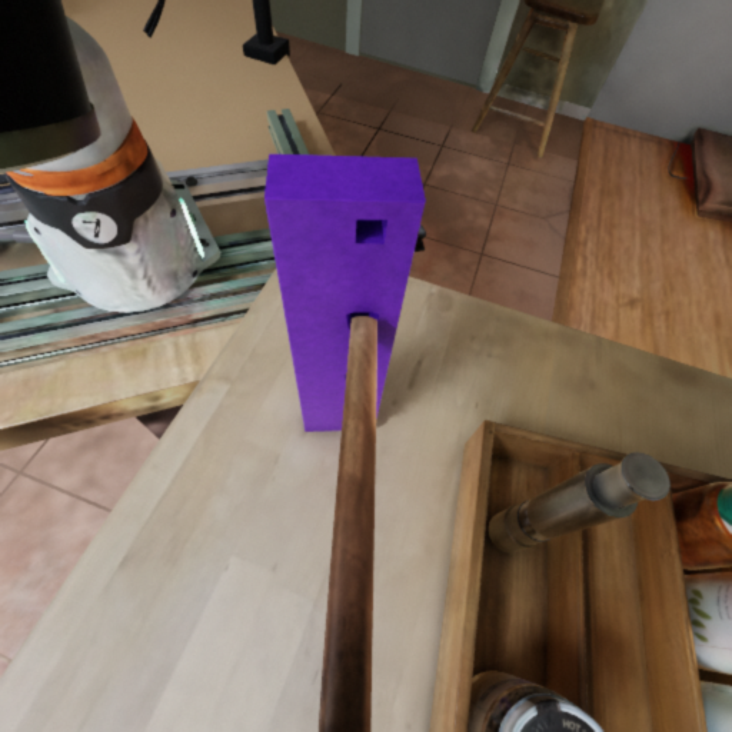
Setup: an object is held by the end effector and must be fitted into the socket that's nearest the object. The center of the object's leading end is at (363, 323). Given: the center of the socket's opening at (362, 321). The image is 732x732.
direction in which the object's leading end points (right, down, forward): [0.04, -0.86, 0.51]
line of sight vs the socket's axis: 53 degrees
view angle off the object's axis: 53 degrees
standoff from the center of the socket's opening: 3 mm
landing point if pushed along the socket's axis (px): (363, 318)
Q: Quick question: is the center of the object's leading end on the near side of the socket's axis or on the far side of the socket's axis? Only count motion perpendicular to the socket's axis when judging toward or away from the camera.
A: near side
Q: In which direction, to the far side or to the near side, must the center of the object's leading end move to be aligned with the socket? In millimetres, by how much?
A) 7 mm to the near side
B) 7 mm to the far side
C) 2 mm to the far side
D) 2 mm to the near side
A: C
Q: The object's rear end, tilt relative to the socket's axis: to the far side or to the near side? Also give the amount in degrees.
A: 0 degrees
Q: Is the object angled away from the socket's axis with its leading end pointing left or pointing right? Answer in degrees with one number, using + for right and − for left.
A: +5
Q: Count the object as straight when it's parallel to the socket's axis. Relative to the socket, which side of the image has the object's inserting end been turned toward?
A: Right
